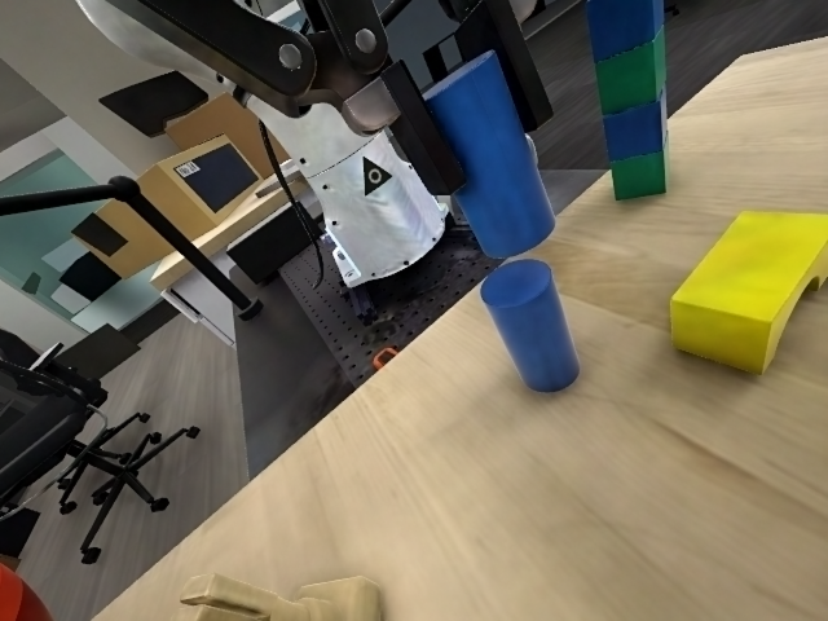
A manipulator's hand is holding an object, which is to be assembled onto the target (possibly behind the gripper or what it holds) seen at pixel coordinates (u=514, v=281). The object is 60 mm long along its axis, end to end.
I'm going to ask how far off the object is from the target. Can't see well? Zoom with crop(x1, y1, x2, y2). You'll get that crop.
crop(310, 40, 660, 390)
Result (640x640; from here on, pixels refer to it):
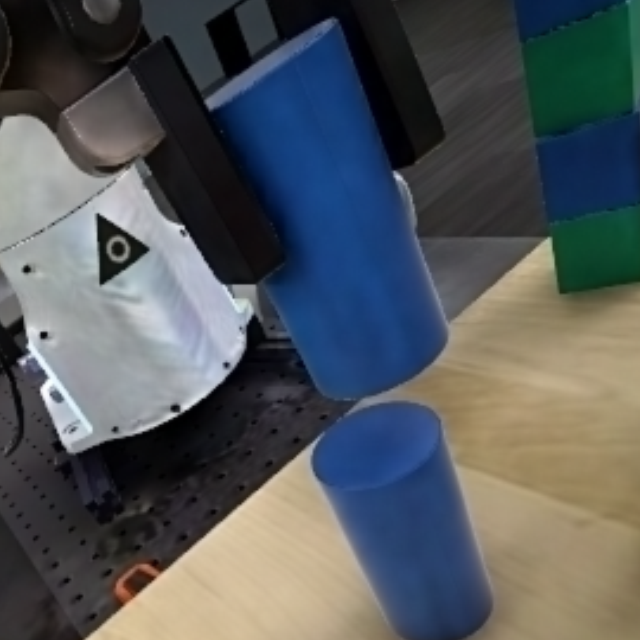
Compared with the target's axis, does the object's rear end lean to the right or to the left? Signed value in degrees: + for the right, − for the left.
-4
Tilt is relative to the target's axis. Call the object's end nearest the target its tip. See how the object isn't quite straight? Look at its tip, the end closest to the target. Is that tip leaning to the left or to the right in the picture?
Right
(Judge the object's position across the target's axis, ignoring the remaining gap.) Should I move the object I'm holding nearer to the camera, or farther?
I should move it nearer.
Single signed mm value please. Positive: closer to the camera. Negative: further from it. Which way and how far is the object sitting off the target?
-8.4
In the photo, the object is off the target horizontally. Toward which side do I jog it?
The left side
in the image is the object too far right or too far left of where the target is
too far right
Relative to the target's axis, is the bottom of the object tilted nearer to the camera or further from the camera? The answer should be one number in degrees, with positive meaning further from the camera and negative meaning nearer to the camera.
-2
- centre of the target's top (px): (372, 442)
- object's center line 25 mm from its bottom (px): (334, 255)
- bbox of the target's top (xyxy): [309, 399, 440, 488]
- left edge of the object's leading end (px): (317, 387)
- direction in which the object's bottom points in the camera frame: [0.51, 0.69, 0.51]
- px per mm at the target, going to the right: 4.7
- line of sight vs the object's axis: 61°
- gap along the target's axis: 14.7 mm
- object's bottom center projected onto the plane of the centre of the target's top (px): (398, 409)
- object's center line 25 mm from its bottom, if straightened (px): (342, 252)
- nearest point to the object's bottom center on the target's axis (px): (352, 390)
